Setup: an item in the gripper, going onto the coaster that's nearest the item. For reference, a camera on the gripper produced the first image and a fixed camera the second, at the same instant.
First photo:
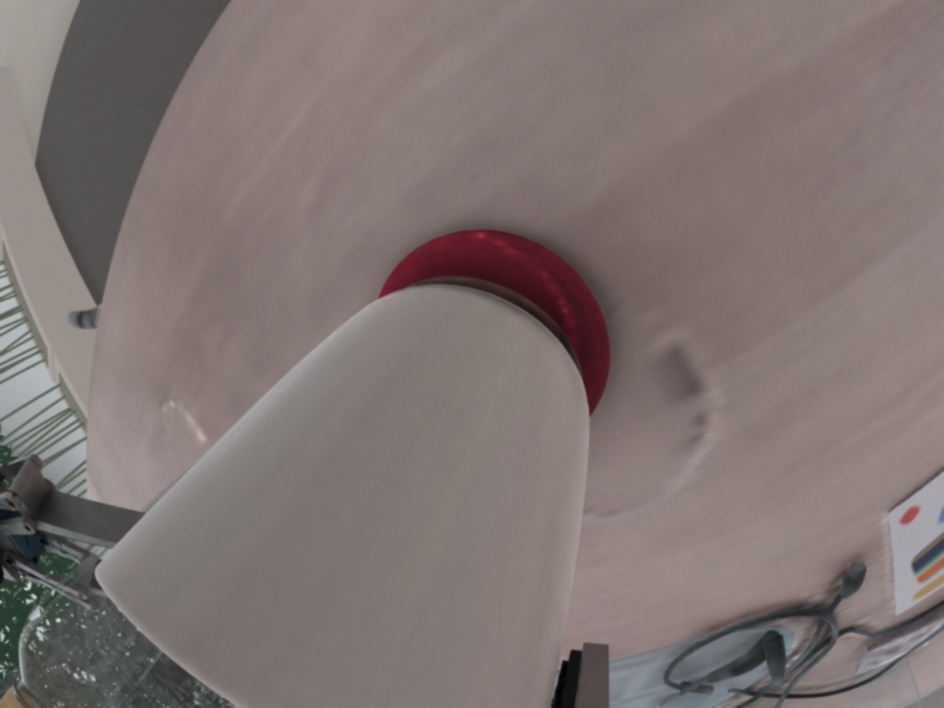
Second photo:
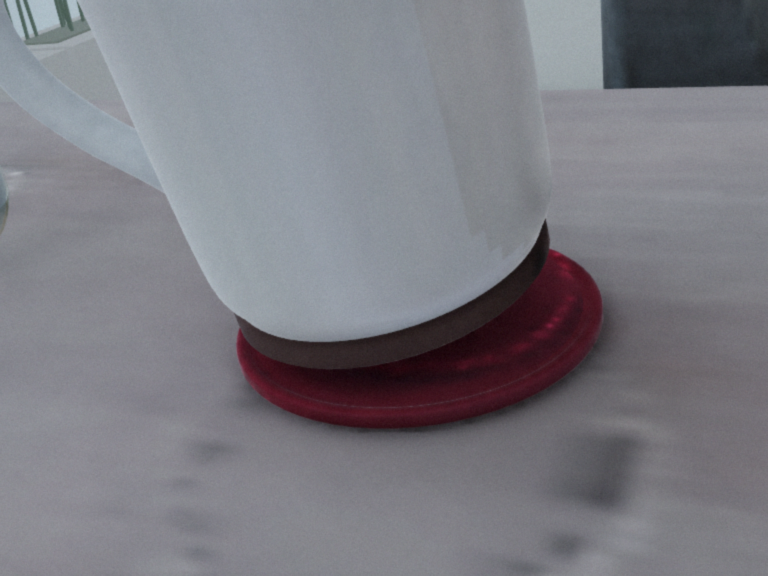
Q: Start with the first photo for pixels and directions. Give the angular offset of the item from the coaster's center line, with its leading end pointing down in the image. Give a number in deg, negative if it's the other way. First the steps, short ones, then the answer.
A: Leading end at (469, 380)
50 mm back along its center line: (410, 497)
If it were straight, that would be at (407, 476)
The difference has a component of 22.5 px down in the image
At about 2.97 px/mm, that's 22.5 / 2.97 = 7.6 mm
Its tail end leans asin(7.6 / 50) = 9° that way, so its leading end points up in the image
Final answer: -9
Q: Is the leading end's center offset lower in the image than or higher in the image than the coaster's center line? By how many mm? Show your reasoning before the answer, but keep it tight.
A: Leading end at (469, 380), coaster at (482, 356)
Gap along the axis ≈ 10.6 mm
Pushed straight on, it lands at (478, 367)
Its miss has a component of 10.8 px down in the image
Scale that way ≈ 2.55 px/mm
Offset = 10.8 / 2.55 = 4.2 mm
Final answer: lower, 4.2 mm
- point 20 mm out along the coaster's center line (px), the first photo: (465, 383)
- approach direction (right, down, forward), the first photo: [0.29, -0.40, 0.87]
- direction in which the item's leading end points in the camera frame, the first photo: [0.29, -0.54, 0.79]
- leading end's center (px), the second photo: (391, 272)
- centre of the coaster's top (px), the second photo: (416, 308)
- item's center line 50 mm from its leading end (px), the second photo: (327, 73)
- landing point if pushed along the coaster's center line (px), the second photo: (397, 311)
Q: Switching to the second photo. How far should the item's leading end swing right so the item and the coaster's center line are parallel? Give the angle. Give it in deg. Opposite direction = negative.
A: -8
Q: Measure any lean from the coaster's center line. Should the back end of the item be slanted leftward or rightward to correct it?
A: It should be slanted rightward.
